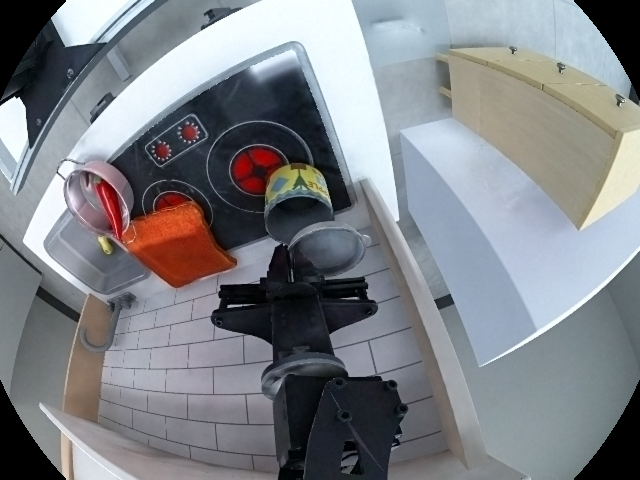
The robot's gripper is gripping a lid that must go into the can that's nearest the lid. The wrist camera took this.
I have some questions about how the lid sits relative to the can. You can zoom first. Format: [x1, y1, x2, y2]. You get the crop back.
[200, 130, 400, 330]
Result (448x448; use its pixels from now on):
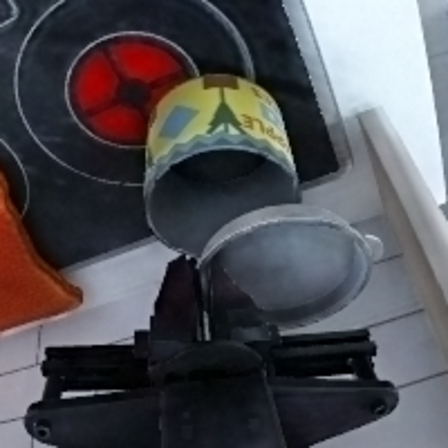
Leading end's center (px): x=280, y=261
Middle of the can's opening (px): x=223, y=208
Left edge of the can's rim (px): x=150, y=219
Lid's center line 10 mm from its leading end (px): x=284, y=282
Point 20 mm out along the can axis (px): x=227, y=245
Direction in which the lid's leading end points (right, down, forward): [-0.13, -0.75, 0.65]
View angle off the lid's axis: 51.2°
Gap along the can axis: 29 mm
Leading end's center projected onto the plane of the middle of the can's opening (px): x=269, y=206
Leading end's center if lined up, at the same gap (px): x=229, y=263
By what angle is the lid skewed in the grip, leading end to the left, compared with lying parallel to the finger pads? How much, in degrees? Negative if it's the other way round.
-0.3
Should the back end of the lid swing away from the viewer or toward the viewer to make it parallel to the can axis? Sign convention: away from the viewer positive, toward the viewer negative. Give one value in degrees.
-0.8
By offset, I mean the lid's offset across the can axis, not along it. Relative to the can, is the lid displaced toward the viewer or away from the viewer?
Away from the viewer
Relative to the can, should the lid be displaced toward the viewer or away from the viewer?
Toward the viewer
